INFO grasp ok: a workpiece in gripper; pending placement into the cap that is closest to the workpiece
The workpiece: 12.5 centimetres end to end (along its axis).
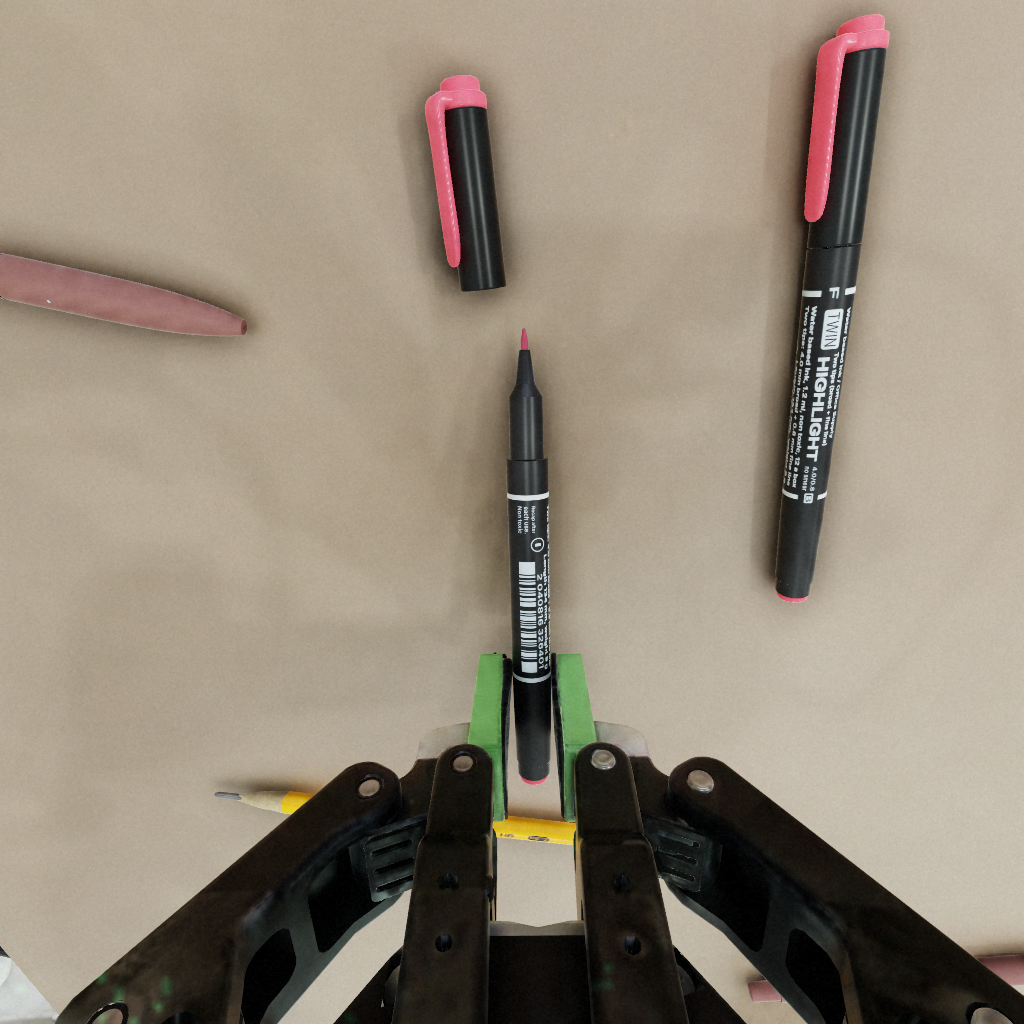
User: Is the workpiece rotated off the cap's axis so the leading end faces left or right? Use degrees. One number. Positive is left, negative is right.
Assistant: -5
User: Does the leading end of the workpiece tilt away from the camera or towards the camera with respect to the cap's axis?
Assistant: Away
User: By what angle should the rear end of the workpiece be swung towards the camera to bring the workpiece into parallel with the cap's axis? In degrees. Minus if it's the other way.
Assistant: -12
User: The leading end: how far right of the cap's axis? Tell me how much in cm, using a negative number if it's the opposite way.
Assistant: 0.86
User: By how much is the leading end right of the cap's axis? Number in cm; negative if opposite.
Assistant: 0.86
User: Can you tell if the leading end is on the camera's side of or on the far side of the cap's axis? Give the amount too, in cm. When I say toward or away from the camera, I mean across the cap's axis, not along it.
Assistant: Can't tell exactly from this view: somewhere between 0.30 cm to the camera's side and 1.20 cm to the far side. A closer look or another angle would help.
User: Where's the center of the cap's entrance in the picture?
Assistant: (483, 288)
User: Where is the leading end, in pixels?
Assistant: (524, 328)
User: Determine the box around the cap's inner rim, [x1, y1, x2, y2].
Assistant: [465, 286, 502, 291]
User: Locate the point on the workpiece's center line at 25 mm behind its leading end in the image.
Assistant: (526, 431)
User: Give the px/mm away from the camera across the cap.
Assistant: 0.3
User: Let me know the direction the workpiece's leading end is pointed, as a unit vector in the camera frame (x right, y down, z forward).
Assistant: [-0.03, -0.97, -0.23]
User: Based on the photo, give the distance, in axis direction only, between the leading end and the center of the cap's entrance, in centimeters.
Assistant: 0.99 cm
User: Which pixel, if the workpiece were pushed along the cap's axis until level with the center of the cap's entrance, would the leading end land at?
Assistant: (520, 284)
